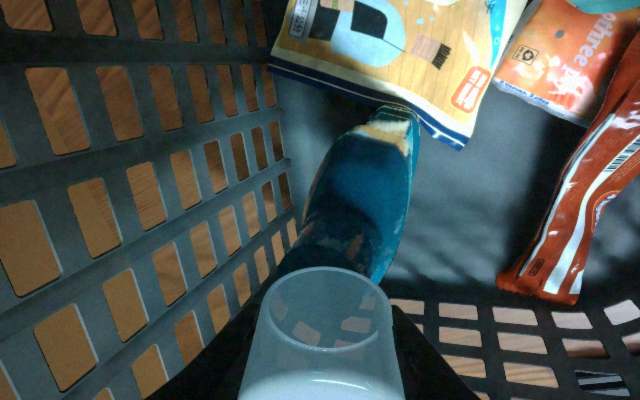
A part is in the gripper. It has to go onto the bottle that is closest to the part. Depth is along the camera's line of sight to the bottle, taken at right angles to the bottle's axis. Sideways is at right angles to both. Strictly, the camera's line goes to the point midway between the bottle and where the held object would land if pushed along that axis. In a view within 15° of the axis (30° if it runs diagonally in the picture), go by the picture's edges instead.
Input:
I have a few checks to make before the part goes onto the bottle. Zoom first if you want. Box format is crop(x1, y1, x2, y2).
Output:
crop(210, 130, 480, 400)
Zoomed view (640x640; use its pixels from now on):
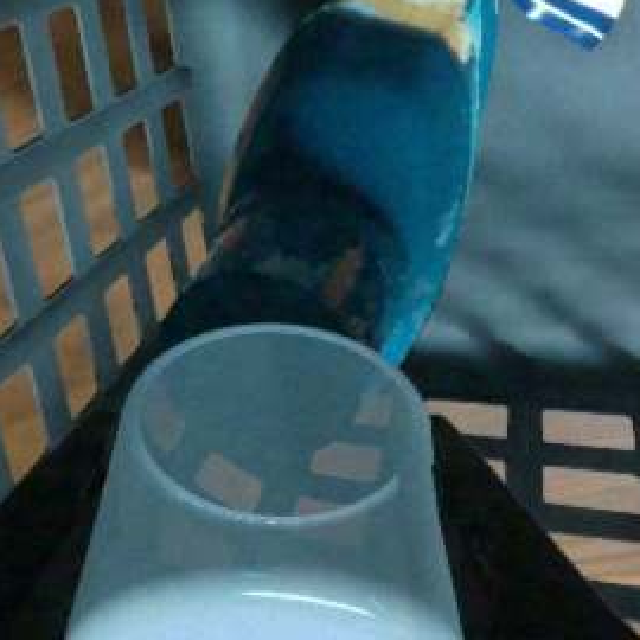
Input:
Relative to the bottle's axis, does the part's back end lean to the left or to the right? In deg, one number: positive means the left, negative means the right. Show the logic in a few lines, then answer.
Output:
Leading end at [275, 432]
20 mm back along its center line: [266, 617]
If it were straight, that would be at [211, 577]
The difference has a component of 68.4 px to the right
At about 11.7 px/mm, that's 68.4 / 11.7 = 5.8 mm
Its back end leans asin(5.8 / 20) = 17° that way, so its leading end points to the left
=> -17
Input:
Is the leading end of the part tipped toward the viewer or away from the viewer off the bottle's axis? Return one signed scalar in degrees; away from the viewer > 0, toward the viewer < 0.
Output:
-7
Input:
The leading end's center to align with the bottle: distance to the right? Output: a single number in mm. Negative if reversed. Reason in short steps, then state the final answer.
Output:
Leading end at [275, 432], bottle at [255, 373]
Gap along the axis ≈ 9.2 mm
Pushed straight on, it lands at [297, 383]
Its miss has a component of 42.2 px to the right
Scale that way ≈ 8.52 px/mm
Offset = 42.2 / 8.52 = 5.0 mm
=> -5.0
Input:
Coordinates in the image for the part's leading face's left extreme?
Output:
[127, 393]
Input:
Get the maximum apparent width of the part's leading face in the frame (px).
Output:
308
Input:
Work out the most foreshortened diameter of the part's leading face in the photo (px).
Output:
204
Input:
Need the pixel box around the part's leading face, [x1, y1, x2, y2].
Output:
[123, 319, 431, 525]
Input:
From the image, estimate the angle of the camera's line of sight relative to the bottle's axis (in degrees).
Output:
39
